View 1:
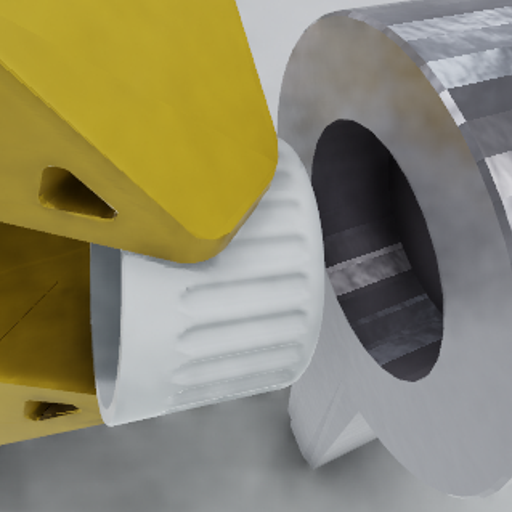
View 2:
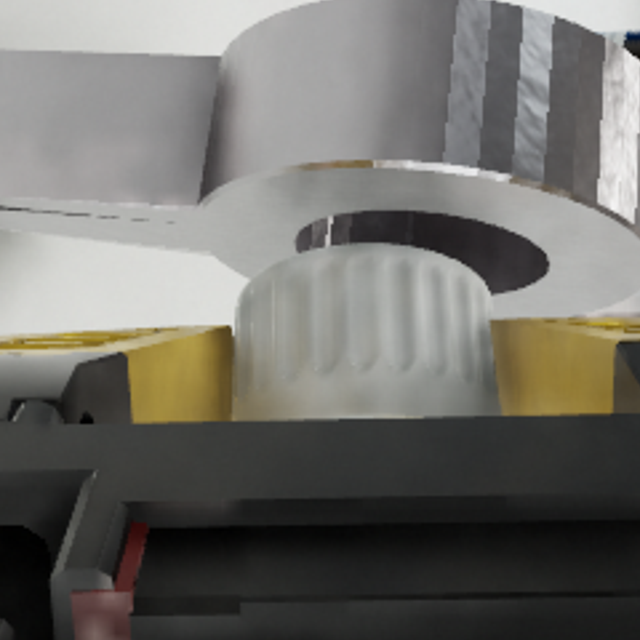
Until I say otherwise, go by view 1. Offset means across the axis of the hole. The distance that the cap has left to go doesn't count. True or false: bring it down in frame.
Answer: True

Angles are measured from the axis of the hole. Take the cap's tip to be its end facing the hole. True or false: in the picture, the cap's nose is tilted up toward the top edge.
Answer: False

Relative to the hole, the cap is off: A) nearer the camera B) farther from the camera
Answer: B

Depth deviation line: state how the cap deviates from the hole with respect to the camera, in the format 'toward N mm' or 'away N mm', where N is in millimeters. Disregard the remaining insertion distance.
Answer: away 8.0 mm

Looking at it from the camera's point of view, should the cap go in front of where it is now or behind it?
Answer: front
